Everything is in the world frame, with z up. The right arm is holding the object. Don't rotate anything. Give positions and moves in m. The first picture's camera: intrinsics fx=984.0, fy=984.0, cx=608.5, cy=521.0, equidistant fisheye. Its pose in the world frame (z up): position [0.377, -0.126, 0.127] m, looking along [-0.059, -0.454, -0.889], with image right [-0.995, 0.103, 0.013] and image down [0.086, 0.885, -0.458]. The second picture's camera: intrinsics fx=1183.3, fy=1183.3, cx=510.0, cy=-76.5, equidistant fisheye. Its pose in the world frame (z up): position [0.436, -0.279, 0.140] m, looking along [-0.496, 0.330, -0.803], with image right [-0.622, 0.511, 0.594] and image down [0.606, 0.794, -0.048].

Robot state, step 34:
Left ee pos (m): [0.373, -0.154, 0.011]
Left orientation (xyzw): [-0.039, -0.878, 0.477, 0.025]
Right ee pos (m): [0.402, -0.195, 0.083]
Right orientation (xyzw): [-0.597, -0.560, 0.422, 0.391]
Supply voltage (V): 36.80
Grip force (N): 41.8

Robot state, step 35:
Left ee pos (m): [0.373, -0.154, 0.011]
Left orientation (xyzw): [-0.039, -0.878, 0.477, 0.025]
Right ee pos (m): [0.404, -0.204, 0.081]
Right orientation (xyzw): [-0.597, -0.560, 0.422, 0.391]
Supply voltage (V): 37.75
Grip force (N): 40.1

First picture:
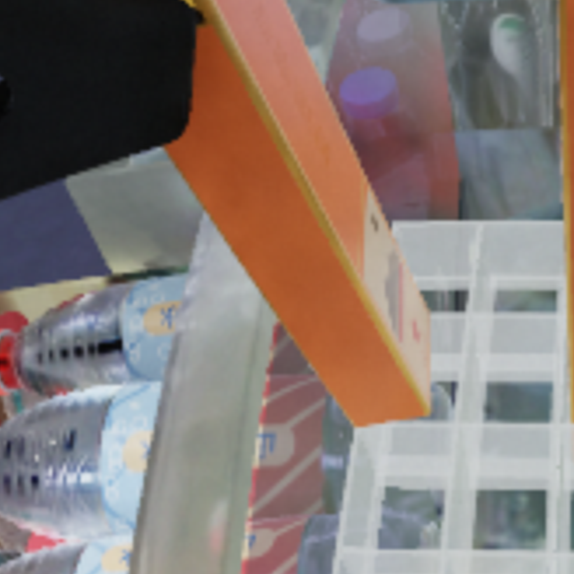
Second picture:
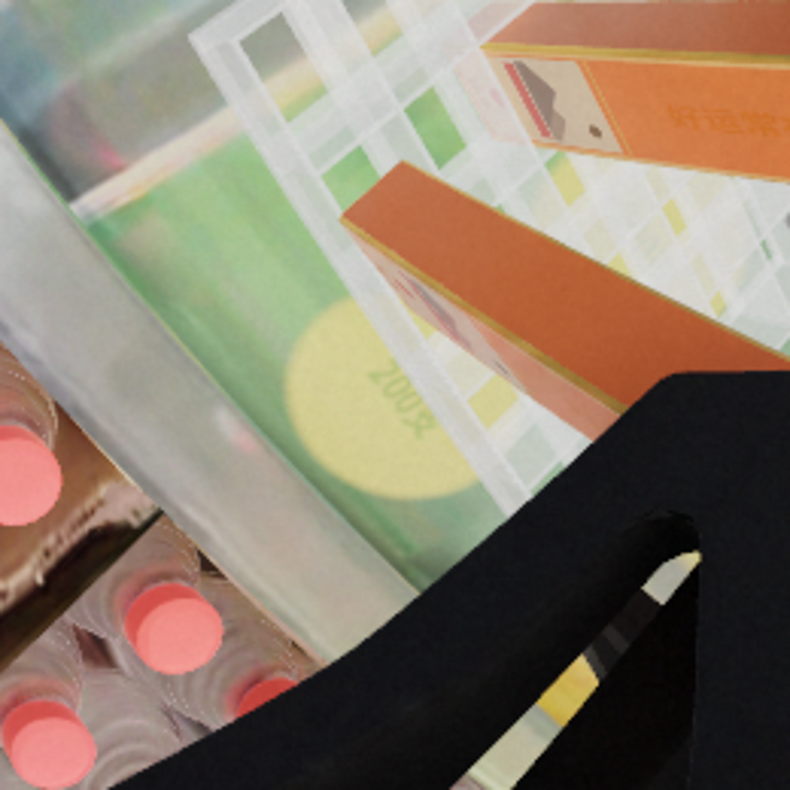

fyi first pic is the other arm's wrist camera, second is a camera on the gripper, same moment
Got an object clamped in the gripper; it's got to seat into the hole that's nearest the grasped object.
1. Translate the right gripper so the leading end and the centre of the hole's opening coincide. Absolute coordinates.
[0.401, -0.206, 0.078]
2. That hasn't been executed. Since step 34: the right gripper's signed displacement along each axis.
[0.002, -0.009, -0.002]
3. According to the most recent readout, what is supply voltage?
37.75 V
